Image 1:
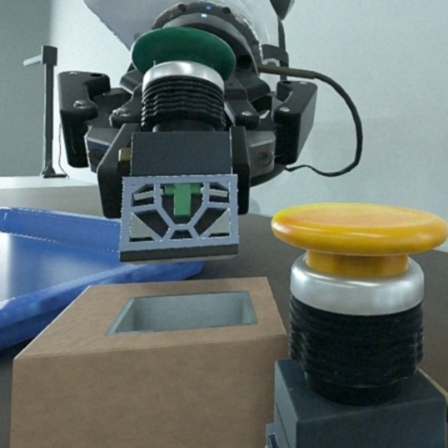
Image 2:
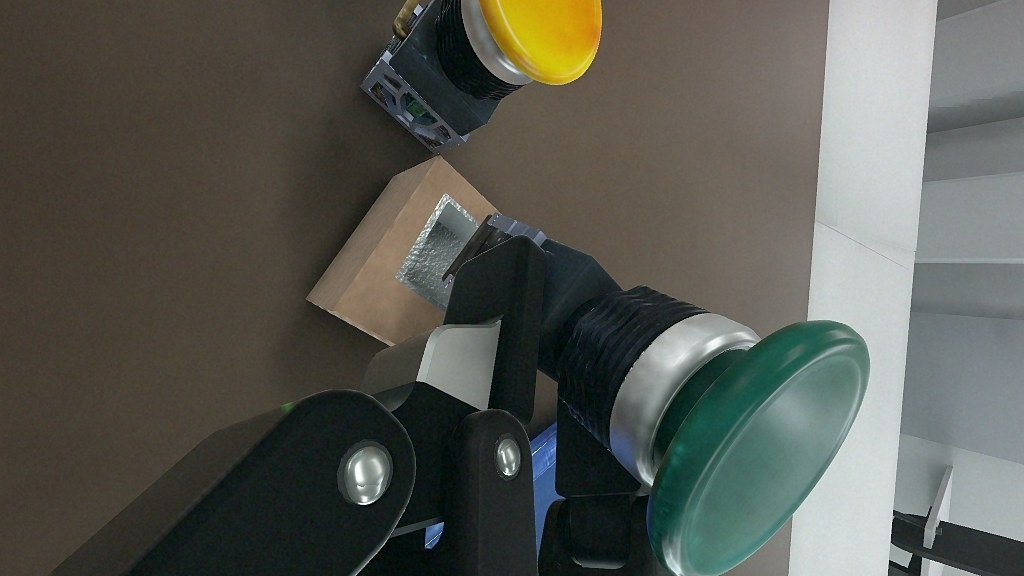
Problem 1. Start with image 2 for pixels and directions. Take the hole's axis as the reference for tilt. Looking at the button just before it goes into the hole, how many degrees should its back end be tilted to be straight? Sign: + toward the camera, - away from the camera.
-7°
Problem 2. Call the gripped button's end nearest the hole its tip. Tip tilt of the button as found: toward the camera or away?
As found, the tip is tilted 7° away from the camera.
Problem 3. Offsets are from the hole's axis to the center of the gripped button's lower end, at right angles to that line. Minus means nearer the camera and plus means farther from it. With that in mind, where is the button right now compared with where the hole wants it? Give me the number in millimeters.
+2 mm
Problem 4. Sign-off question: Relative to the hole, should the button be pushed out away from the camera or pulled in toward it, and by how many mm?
In toward the camera, 2 mm
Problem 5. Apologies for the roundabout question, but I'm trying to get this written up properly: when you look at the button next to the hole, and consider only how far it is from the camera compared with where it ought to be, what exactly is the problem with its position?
It's too far from the camera
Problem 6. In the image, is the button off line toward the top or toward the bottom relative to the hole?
Toward the bottom
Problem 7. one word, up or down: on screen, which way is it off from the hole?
down
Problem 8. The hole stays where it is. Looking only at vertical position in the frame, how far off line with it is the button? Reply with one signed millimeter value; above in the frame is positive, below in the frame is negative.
-1 mm
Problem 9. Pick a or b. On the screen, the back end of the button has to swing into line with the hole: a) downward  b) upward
b
